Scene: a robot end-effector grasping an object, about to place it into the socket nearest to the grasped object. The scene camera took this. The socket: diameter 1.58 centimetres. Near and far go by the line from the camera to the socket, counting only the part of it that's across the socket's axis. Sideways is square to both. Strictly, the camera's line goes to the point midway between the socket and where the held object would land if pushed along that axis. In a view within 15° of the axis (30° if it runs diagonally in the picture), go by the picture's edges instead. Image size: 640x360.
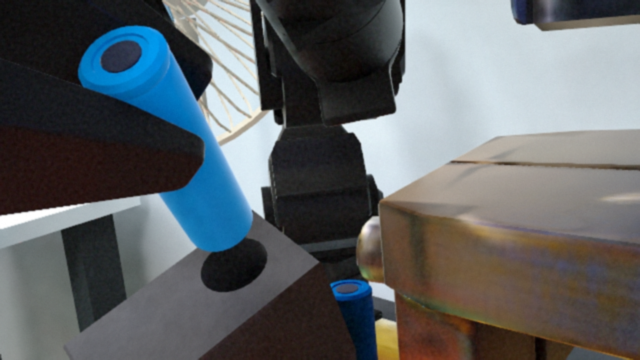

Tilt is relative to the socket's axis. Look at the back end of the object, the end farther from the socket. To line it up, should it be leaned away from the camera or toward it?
Away
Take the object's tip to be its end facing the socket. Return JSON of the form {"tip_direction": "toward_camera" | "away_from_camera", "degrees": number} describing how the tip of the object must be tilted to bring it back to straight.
{"tip_direction": "toward_camera", "degrees": 15}
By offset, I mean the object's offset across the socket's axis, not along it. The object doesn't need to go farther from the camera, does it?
Yes, it does.
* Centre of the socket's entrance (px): [233, 264]
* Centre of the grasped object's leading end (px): [221, 224]
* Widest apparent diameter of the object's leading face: 68 px
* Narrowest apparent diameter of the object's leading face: 54 px
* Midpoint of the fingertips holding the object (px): [198, 122]
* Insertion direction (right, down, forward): [0.26, 0.73, 0.63]
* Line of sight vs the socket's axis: 48 degrees
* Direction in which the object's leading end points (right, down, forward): [0.19, 0.56, 0.81]
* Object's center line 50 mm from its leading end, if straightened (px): [113, 12]
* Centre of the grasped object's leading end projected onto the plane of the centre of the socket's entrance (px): [242, 266]
